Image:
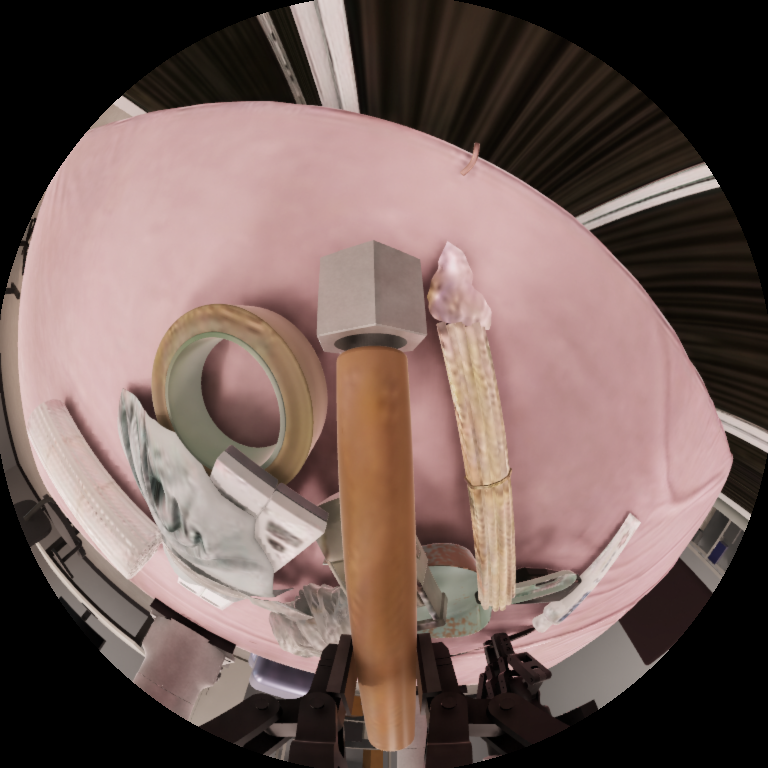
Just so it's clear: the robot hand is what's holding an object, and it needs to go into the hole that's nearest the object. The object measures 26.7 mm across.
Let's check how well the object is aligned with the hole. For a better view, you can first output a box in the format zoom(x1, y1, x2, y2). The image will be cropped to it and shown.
zoom(200, 260, 540, 600)
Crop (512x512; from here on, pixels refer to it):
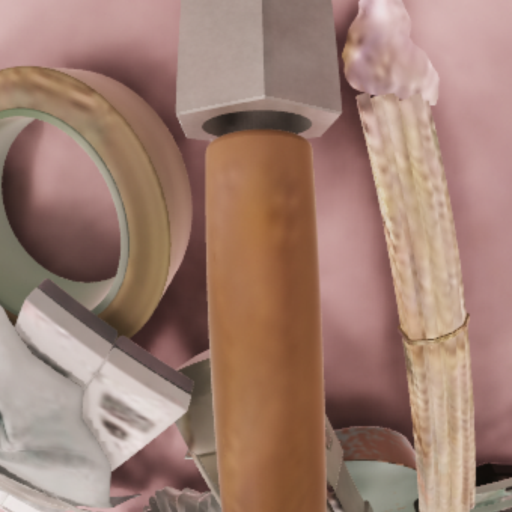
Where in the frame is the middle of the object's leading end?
(258, 145)
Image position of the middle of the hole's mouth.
(257, 126)
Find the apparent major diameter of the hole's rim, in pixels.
110
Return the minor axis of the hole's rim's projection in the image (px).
29
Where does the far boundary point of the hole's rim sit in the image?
(257, 139)
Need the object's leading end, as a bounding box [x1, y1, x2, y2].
[206, 126, 311, 160]
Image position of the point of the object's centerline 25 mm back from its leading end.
(262, 245)
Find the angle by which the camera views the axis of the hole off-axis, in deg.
74.8
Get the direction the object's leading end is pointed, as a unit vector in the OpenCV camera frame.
[-0.04, -0.97, 0.22]
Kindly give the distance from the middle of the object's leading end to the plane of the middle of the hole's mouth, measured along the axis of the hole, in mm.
4
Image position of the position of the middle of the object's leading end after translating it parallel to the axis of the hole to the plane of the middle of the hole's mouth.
(258, 128)
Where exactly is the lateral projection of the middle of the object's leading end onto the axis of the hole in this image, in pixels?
(257, 143)
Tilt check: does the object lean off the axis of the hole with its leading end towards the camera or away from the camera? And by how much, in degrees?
6.0° away
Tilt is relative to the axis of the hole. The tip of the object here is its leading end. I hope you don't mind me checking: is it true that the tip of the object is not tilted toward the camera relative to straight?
Yes
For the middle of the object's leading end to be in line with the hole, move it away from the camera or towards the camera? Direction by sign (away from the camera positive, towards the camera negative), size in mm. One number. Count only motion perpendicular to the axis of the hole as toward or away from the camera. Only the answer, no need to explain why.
-2
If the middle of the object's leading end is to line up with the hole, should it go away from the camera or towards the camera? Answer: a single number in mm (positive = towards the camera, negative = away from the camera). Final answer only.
+2
